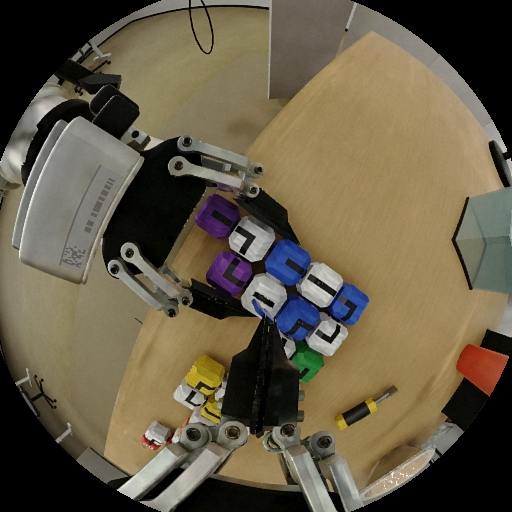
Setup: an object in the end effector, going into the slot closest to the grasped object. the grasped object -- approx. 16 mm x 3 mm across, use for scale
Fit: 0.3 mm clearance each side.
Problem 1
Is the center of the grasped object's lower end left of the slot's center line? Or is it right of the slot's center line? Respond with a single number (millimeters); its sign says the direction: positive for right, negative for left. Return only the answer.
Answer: -3.1

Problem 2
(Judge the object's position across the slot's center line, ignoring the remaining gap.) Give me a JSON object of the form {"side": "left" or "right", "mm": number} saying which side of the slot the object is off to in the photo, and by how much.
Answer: {"side": "left", "mm": 3.1}

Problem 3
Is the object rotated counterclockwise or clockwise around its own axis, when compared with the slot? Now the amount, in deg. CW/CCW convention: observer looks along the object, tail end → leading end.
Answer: 13° clockwise

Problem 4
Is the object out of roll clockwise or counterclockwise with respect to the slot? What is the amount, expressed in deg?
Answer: 13° clockwise
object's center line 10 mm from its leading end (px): x=262, y=310

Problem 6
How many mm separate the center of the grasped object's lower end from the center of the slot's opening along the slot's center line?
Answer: Can't tell exactly from nearly end-on: about 0 to 6 mm. A look from the side would settle it.
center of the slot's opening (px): x=264, y=299
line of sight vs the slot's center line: 14°

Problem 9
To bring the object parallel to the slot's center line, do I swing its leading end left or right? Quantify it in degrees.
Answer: 10° right
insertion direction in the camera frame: [0.03, 0.00, 1.00]
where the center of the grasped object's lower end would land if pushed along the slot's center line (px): x=259, y=304
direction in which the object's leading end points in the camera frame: [-0.15, -0.08, 0.99]

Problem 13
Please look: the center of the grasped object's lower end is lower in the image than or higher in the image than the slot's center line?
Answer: lower

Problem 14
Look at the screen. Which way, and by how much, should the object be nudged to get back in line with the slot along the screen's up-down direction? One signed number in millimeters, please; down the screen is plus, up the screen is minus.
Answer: -3.5 mm
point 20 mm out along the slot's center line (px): x=264, y=307
